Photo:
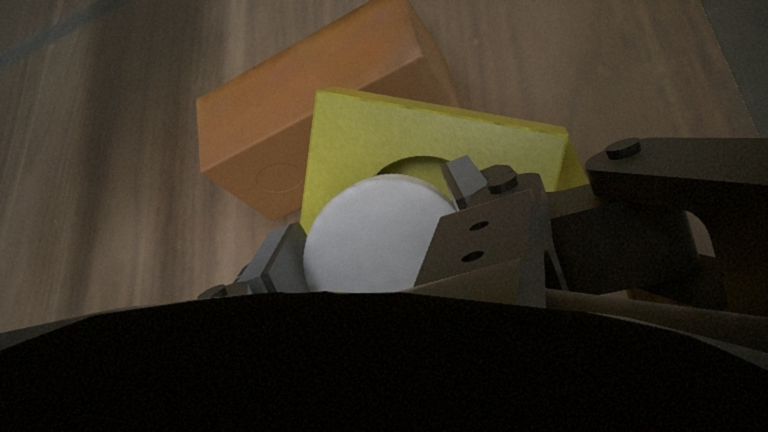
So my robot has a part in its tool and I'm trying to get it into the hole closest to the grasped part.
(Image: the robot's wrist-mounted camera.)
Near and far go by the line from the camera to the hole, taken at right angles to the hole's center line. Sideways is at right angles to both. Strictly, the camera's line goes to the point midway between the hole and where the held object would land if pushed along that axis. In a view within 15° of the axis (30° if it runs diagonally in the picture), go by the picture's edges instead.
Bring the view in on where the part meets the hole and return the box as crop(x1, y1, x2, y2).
crop(290, 80, 570, 360)
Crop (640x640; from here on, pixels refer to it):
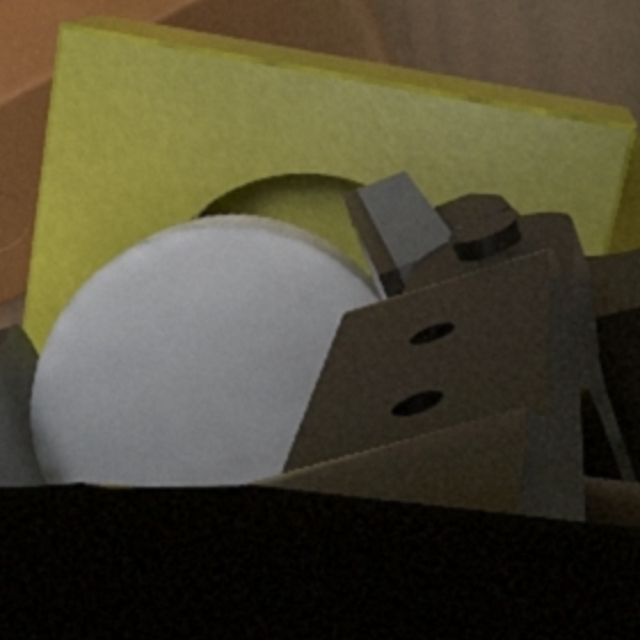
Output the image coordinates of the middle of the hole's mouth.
(306, 338)
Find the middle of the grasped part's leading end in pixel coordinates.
(234, 388)
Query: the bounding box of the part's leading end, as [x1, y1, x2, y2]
[61, 214, 409, 558]
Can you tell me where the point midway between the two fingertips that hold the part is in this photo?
(215, 365)
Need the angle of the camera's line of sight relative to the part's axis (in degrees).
10°
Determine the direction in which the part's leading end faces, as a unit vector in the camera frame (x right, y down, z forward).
[0.07, -0.11, 0.99]
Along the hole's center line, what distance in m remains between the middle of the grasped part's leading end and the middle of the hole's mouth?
0.0355 m
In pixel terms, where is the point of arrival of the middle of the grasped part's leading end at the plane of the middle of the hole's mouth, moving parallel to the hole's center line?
(288, 307)
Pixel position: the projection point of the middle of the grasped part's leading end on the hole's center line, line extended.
(257, 426)
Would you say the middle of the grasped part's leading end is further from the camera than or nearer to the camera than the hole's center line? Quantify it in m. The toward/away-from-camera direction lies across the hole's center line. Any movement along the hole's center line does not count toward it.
Nearer, 0.0022 m
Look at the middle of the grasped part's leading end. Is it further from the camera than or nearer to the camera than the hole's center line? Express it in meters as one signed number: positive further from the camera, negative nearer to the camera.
-0.0022
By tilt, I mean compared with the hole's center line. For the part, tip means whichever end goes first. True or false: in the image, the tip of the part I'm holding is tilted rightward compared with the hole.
False
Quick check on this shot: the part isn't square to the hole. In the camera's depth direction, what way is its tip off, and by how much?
Away from the camera, 11°
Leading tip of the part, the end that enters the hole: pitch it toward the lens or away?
Toward the lens
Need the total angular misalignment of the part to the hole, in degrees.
11°
